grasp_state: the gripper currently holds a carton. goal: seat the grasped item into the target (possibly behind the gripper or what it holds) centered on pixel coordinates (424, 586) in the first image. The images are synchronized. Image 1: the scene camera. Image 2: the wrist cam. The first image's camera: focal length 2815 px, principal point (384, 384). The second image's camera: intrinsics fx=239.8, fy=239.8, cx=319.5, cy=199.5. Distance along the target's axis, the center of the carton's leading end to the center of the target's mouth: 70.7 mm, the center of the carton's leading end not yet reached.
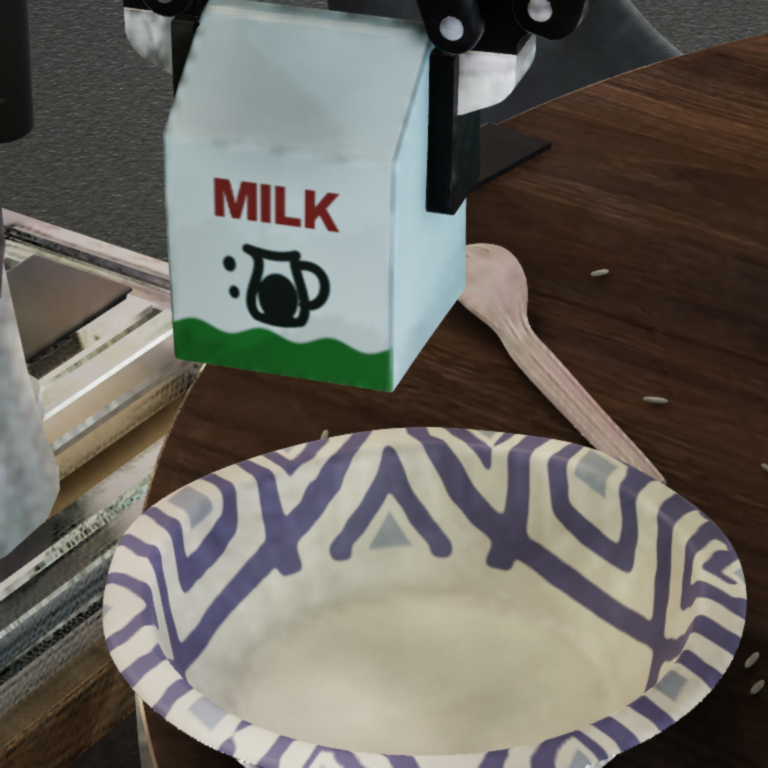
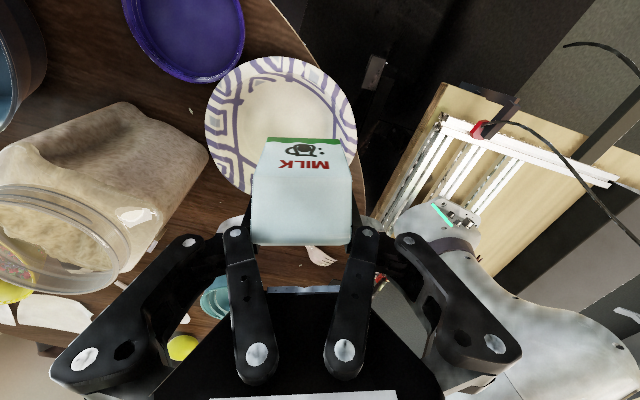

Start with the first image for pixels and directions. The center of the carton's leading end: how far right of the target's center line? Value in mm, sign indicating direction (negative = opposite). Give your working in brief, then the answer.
Leading end at (322, 326), target at (424, 586)
Gap along the axis ≈ 70.7 mm
Pushed straight in, it lands at (328, 591)
Its miss has a component of 96.0 px left
Scale that way ≈ 4.26 px/mm
Offset = 96.0 / 4.26 = 22.5 mm
=> -22.5

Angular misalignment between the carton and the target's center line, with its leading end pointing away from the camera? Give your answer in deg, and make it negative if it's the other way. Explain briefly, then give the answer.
If it were straight, the carton would be seen about 61° from end-on
It's seen about 62° from end-on
Its back end leans 62 - 61 = 1° away from the camera, so its leading end points toward the camera
=> -1

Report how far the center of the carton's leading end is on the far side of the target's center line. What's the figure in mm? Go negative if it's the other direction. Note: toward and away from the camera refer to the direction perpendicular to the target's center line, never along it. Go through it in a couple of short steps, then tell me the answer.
The first image: leading end at (322, 326), target at (424, 586)
The second image: leading end at (303, 168), target at (282, 143)
Let g be the gap along the axis, d the offset away from the first image's camera, and s the offset to the right in the first image
s ≈ -22.5 mm
In the first image it looks 57.5 mm out along the axis: 0.83 g + 0.56 d + 0.01 s = 57.5
In the second image it looks 15.0 mm out along the axis: 0.38 g + 0.79 d + 0.48 s = 15.0
Solving: g = 70.3 mm, d = -1.2 mm
=> -1.2
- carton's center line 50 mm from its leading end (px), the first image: (318, 120)
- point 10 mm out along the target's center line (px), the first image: (424, 551)
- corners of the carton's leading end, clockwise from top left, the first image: (258, 261), (465, 294), (392, 398), (173, 360)
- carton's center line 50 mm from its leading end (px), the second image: (303, 209)
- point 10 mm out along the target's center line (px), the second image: (282, 147)
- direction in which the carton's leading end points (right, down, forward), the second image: [-0.05, -0.58, 0.81]
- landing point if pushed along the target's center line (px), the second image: (303, 135)

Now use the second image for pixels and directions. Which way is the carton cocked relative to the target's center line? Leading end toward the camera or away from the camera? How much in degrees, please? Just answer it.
toward, 1°
